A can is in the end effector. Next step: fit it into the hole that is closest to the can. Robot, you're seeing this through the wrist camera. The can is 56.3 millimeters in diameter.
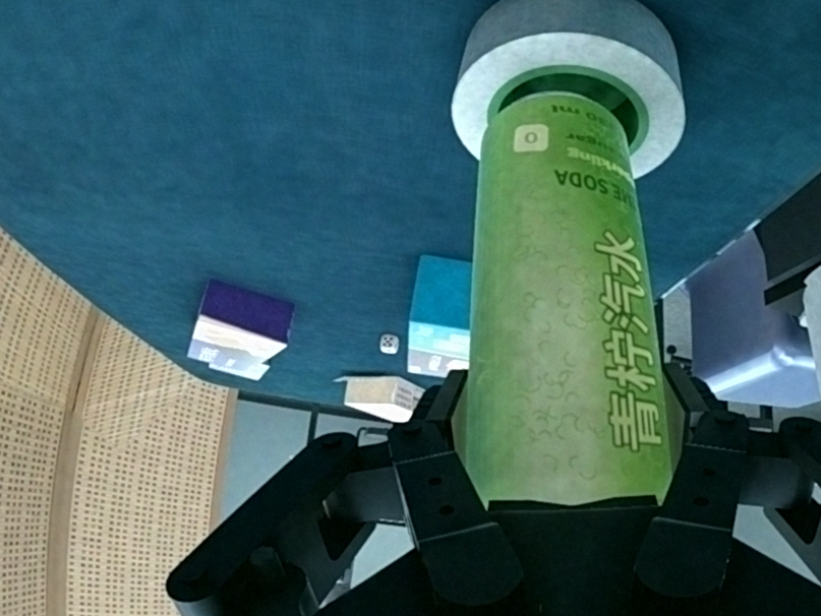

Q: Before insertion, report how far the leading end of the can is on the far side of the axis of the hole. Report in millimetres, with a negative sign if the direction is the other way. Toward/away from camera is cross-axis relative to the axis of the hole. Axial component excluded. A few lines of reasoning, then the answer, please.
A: Leading end at (553, 138), hole at (567, 124)
Gap along the axis ≈ 10.0 mm
Pushed straight in, it lands at (554, 120)
Its miss has a component of 3.3 px towards the camera
Scale that way ≈ 1.63 px/mm
Offset = 3.3 / 1.63 = 2.0 mm
So: -2.0
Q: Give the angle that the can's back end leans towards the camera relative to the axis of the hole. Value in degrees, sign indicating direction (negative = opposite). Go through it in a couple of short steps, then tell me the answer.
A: Leading end at (553, 138)
50 mm back along its center line: (558, 239)
If it were straight, that would be at (545, 247)
The difference has a component of 7.4 px towards the camera
At about 1.43 px/mm, that's 7.4 / 1.43 = 5.2 mm
Its back end leans asin(5.2 / 50) = 6° that way, so its leading end points away from the camera
So: 6
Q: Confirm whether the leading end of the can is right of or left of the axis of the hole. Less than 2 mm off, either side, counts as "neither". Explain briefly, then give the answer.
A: Leading end at (553, 138), hole at (567, 124)
Gap along the axis ≈ 10.0 mm
Pushed straight in, it lands at (554, 120)
Its miss has a component of 13.5 px left
Scale that way ≈ 2.46 px/mm
Offset = 13.5 / 2.46 = 5.5 mm
So: Left
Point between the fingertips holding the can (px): (565, 398)
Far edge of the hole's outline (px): (564, 167)
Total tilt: 8°
